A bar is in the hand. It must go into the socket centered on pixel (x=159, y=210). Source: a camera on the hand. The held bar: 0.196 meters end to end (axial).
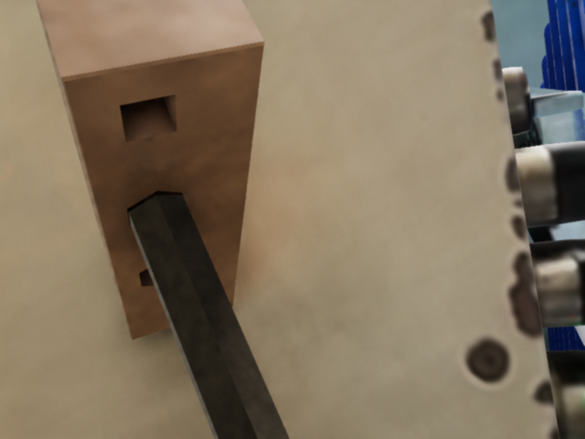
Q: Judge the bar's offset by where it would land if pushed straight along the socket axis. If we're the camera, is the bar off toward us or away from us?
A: toward us
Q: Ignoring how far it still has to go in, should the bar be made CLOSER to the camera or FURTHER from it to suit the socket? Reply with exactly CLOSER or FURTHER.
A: FURTHER
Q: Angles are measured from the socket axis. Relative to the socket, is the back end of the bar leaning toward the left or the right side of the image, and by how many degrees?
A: Toward the right side, 3 degrees
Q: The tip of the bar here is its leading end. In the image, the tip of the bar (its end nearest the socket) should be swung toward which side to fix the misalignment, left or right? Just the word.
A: right
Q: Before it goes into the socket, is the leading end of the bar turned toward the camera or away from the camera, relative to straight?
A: toward
